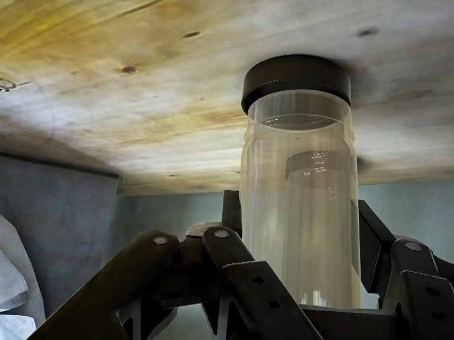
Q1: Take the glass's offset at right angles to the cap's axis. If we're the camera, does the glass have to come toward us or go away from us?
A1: away from us

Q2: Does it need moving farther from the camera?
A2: Yes.

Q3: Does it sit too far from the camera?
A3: No.

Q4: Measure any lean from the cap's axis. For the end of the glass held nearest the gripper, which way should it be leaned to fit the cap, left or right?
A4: left

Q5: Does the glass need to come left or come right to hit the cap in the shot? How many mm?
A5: Left, 1.9 mm

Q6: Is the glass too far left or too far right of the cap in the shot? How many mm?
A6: Right, 1.9 mm
